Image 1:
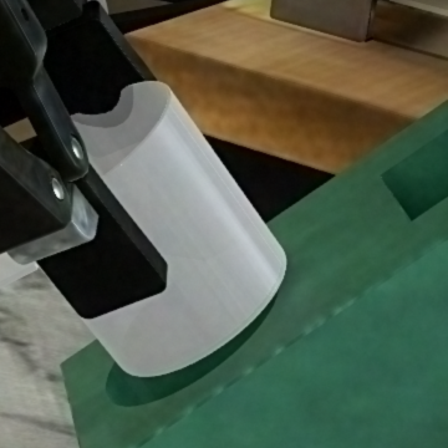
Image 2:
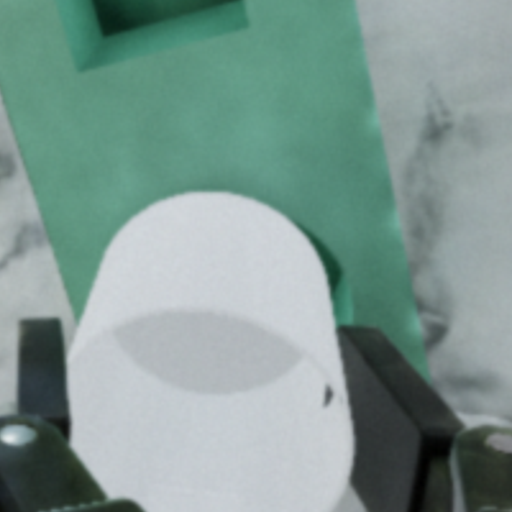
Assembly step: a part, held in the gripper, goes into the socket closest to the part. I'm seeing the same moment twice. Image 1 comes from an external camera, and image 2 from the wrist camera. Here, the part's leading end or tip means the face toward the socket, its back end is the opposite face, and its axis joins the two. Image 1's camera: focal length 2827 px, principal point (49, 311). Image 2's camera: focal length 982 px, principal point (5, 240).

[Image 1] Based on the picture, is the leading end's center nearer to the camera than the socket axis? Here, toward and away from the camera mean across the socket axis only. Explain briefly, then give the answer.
Image 1: leading end at (203, 311), socket at (191, 336)
Image 2: leading end at (210, 296), socket at (231, 312)
Let g be the gap along the axis, d the offset away from image 1's camera, and s the offset to the right in image 1
s ≈ 5.6 mm
In image 1 it looks 2.8 mm out along the axis: 0.92 g + 0.38 d = 2.8
In image 2 it looks -4.4 mm across the axis (right is positive): -0.91 d - 0.42 s = -4.4
Solving: g = 2.1 mm, d = 2.3 mm
Answer: No

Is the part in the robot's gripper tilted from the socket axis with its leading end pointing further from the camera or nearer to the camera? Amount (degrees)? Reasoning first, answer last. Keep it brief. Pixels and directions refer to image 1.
If it were straight, the part would be seen about 68° from end-on
It's seen about 66° from end-on
Its back end leans 68 - 66 = 2° nearer to the camera, so its leading end points further from the camera
Answer: 2° further

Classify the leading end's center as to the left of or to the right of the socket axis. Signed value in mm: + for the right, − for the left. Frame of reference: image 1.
5.6
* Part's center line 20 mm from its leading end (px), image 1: (155, 245)
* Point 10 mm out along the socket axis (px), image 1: (166, 303)
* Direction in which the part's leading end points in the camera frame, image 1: [0.56, 0.74, 0.37]
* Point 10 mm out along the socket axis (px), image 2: (228, 337)
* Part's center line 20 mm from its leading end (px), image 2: (205, 346)
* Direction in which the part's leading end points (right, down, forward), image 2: [0.23, -0.40, 0.89]
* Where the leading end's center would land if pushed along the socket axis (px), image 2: (211, 291)
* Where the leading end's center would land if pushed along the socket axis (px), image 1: (209, 318)
